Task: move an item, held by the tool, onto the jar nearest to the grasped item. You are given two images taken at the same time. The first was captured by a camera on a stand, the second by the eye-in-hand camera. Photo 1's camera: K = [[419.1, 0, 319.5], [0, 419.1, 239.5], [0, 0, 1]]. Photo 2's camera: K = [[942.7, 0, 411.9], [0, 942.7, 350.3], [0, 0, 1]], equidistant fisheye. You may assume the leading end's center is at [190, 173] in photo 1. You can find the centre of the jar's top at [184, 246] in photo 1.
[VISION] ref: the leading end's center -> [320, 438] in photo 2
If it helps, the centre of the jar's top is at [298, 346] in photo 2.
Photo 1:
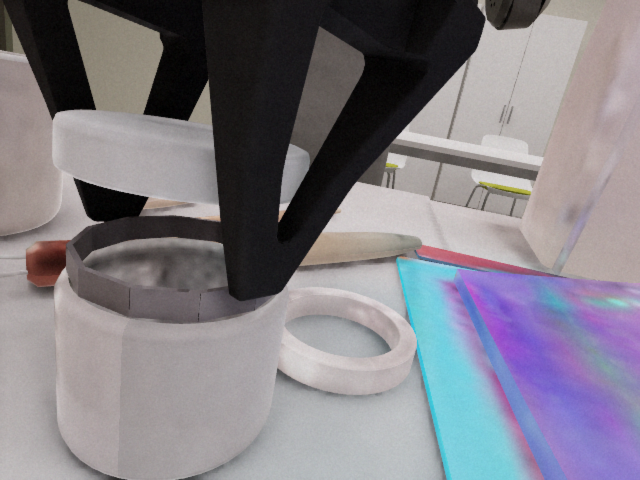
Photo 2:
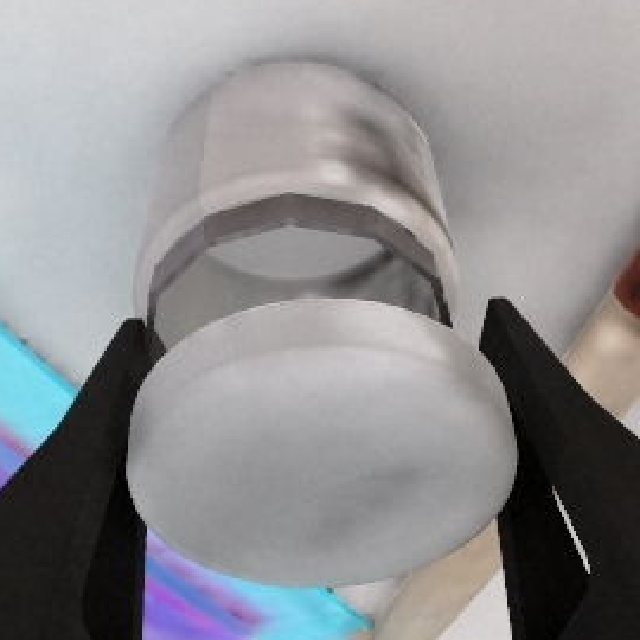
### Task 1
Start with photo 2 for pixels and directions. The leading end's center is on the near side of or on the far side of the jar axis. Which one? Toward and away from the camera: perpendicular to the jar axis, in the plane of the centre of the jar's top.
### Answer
Far side

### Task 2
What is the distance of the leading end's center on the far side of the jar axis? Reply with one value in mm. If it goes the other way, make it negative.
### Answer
2.3

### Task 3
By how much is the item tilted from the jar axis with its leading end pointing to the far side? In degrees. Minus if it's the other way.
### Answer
-1

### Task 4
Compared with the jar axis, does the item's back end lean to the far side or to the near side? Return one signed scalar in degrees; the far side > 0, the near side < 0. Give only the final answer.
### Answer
1
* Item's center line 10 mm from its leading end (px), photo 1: [193, 134]
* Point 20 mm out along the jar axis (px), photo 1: [190, 172]
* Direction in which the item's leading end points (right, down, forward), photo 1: [-0.18, 0.94, 0.29]
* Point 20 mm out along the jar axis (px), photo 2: [301, 434]
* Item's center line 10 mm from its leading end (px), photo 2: [323, 488]
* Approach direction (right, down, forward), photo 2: [-0.11, -0.70, 0.71]
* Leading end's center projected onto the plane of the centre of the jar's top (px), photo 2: [316, 355]
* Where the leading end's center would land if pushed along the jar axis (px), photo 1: [184, 241]
